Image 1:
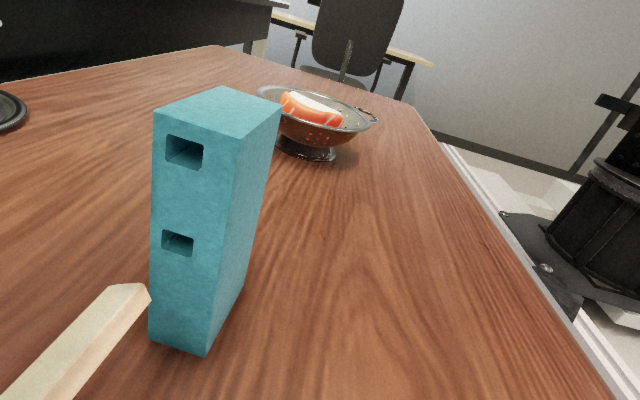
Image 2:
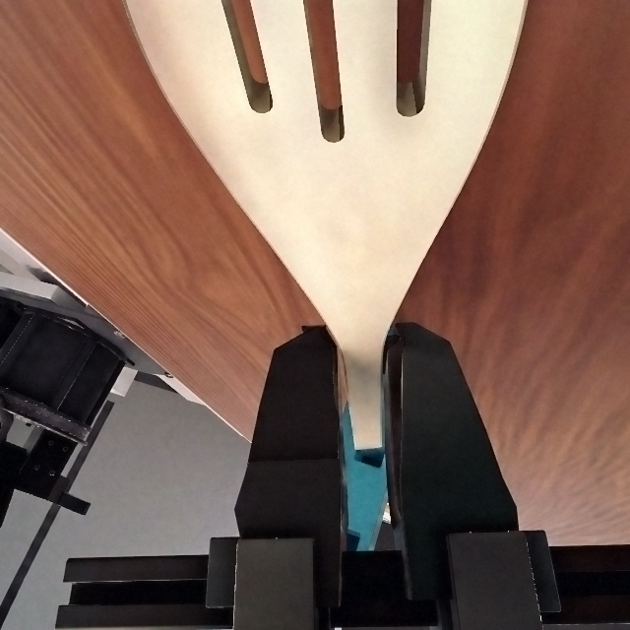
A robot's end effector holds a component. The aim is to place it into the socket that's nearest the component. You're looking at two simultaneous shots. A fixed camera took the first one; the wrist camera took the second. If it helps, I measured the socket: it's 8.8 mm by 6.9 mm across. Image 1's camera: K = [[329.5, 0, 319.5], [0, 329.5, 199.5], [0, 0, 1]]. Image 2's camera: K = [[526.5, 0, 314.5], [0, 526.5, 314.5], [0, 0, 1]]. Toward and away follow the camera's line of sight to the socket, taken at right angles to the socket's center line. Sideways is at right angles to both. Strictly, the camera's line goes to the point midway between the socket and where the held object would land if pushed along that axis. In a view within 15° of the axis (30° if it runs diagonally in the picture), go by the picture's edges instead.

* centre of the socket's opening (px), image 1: (177, 243)
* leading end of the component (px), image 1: (133, 290)
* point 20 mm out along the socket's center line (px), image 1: (126, 297)
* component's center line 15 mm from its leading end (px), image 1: (79, 351)
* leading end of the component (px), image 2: (367, 439)
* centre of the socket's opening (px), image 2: (369, 453)
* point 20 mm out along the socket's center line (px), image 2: (367, 438)
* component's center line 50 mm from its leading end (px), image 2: (359, 370)
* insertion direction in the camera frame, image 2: [0.13, 0.45, 0.88]
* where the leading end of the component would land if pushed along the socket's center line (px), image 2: (369, 453)
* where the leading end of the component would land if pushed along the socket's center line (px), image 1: (177, 243)
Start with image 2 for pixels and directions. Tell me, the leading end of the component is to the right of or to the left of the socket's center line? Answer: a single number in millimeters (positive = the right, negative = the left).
-0.1
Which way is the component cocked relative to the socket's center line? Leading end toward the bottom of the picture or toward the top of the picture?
down
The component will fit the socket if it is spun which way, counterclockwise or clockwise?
clockwise
